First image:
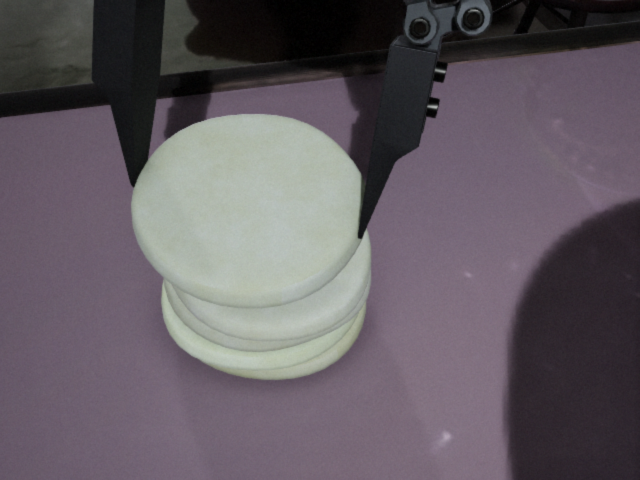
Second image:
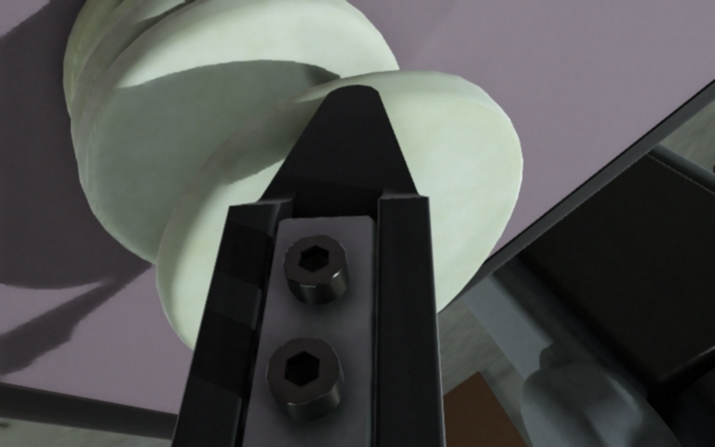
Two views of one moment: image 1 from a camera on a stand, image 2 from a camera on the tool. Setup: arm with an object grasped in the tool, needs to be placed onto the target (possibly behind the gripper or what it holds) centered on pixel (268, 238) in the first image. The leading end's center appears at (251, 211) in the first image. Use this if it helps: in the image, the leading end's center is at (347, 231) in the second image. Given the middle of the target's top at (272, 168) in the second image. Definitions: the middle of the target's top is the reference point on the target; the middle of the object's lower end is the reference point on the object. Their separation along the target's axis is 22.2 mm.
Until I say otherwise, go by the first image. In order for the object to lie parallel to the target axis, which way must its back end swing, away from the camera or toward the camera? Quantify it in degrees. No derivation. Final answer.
1 degree away
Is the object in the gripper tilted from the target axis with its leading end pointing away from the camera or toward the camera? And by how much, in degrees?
1 degree away
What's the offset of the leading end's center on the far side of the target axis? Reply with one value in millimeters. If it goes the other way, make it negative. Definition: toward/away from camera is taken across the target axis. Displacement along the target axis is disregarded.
-6.7
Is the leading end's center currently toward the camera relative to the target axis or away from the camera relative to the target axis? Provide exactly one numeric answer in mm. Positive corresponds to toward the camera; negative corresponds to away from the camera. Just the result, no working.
+6.7
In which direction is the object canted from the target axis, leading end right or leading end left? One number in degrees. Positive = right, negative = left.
0
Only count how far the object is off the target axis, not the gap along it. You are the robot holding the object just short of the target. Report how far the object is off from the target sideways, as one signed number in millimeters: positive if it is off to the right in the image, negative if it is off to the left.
-5.6 mm
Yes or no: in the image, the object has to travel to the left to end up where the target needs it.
No
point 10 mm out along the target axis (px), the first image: (268, 219)
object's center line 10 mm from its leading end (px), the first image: (250, 189)
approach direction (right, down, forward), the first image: [-0.04, 0.64, 0.77]
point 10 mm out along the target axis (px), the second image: (287, 197)
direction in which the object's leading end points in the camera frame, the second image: [-0.43, -0.66, 0.62]
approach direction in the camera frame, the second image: [-0.41, -0.67, 0.62]
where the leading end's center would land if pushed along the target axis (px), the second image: (309, 165)
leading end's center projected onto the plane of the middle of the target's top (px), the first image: (253, 254)
